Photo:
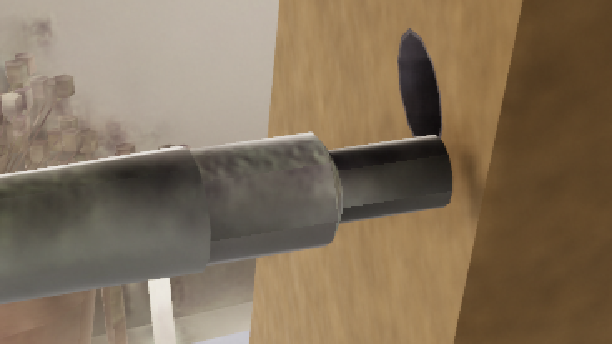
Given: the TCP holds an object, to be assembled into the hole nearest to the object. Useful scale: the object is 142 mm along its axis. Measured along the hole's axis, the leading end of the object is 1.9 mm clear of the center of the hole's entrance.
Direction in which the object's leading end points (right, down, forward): [0.91, -0.12, 0.40]
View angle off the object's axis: 69.7°
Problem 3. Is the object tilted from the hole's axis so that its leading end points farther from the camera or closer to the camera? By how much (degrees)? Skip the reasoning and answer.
2.7° farther
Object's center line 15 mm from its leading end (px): (262, 197)
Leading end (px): (439, 171)
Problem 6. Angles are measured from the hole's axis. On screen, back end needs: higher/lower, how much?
Lower, 2.3°
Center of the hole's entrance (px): (419, 93)
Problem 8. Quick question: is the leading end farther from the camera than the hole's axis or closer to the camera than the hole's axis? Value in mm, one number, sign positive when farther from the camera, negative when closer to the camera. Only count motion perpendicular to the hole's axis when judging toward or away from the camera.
-7.4
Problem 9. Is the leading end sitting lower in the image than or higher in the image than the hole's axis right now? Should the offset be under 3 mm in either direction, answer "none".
Lower
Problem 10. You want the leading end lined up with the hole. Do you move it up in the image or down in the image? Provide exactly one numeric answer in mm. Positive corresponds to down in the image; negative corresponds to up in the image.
-6.7
